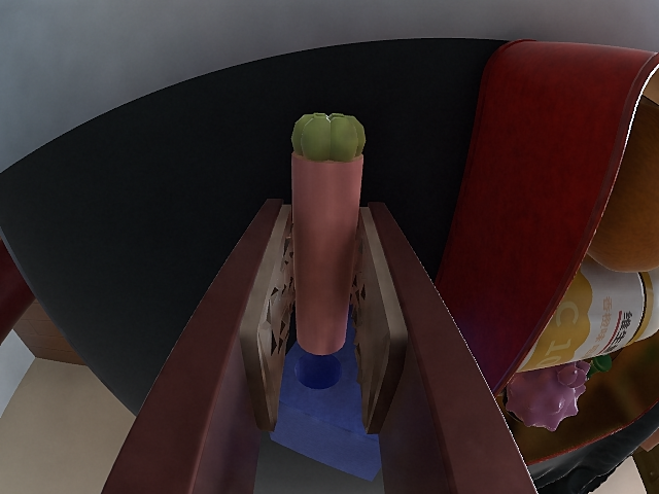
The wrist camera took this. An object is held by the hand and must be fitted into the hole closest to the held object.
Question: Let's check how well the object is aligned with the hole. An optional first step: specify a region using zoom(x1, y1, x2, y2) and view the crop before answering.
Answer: zoom(190, 150, 440, 400)
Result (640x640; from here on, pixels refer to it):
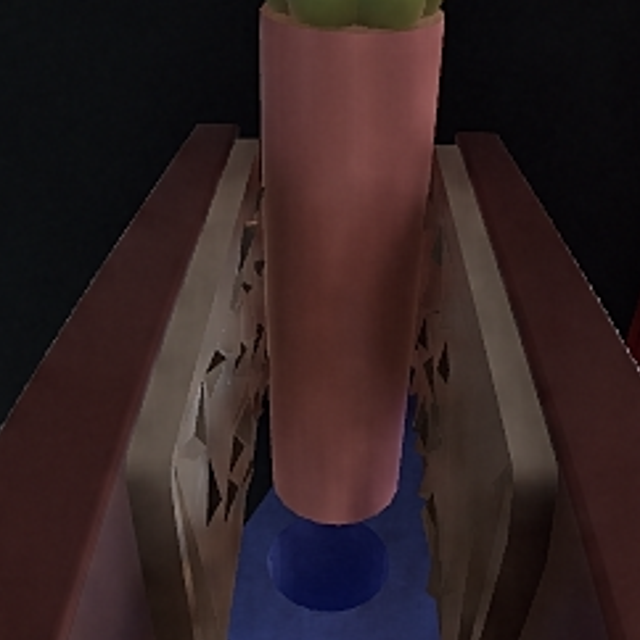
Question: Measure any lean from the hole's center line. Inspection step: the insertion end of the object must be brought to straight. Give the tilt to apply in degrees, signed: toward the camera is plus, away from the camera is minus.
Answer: -3°
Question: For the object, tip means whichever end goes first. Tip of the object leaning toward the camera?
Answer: Yes
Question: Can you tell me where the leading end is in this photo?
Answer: (335, 487)
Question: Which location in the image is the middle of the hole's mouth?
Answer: (328, 561)
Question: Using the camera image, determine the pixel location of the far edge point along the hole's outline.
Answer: (330, 514)
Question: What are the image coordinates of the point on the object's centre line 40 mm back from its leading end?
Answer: (348, 113)
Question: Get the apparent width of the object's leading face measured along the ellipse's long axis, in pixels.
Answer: 123 px
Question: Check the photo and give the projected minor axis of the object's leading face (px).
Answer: 88 px
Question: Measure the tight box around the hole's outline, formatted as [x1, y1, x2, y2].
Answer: [267, 514, 389, 612]
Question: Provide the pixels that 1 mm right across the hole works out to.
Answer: 8.7
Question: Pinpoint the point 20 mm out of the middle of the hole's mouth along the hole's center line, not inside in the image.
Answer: (333, 444)
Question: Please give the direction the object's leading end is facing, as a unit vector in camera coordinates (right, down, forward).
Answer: [-0.04, 0.86, 0.50]
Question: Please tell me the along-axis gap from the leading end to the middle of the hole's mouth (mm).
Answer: 14.0 mm
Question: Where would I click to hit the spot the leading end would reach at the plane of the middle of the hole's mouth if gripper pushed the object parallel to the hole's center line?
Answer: (331, 564)
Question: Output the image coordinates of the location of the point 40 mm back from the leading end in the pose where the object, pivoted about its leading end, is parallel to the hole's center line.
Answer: (353, 122)
